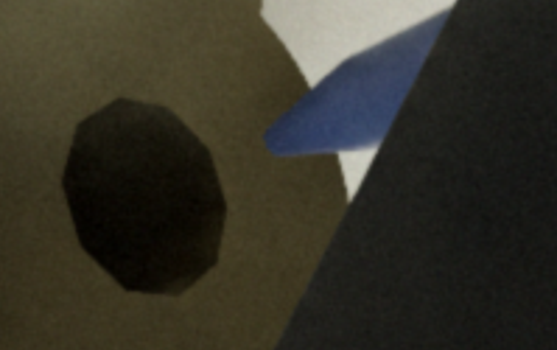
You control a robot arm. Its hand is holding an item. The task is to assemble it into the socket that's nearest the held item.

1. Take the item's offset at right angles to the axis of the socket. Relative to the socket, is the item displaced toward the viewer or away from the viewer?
Away from the viewer

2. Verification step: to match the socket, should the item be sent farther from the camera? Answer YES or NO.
NO

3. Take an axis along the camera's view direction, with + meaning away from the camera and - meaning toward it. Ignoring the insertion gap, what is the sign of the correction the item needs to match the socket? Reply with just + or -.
-

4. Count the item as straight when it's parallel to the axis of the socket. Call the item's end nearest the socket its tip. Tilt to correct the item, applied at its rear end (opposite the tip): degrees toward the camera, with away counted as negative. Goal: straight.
4°

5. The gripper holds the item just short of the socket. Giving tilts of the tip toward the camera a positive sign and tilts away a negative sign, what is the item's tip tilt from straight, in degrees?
+4°

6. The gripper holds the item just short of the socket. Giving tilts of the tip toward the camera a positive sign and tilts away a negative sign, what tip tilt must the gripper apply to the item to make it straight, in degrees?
-4°
